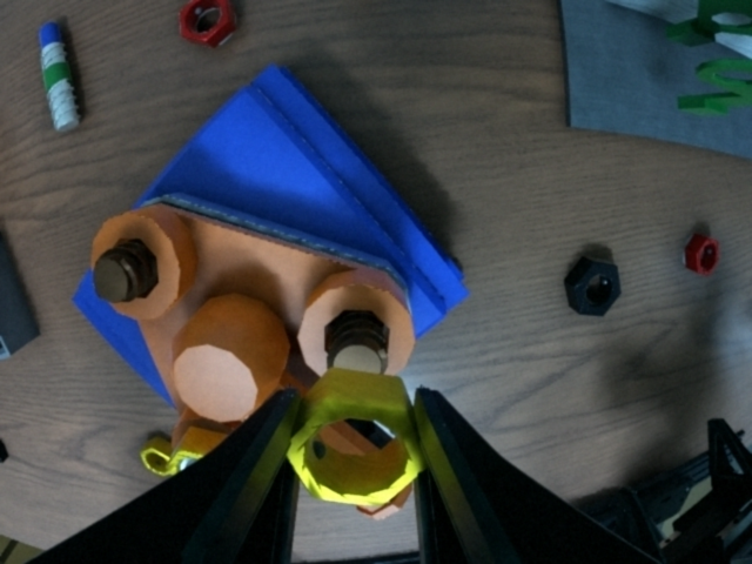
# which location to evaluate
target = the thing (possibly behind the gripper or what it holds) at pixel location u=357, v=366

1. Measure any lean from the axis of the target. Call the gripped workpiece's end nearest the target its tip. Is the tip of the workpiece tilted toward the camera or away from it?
away
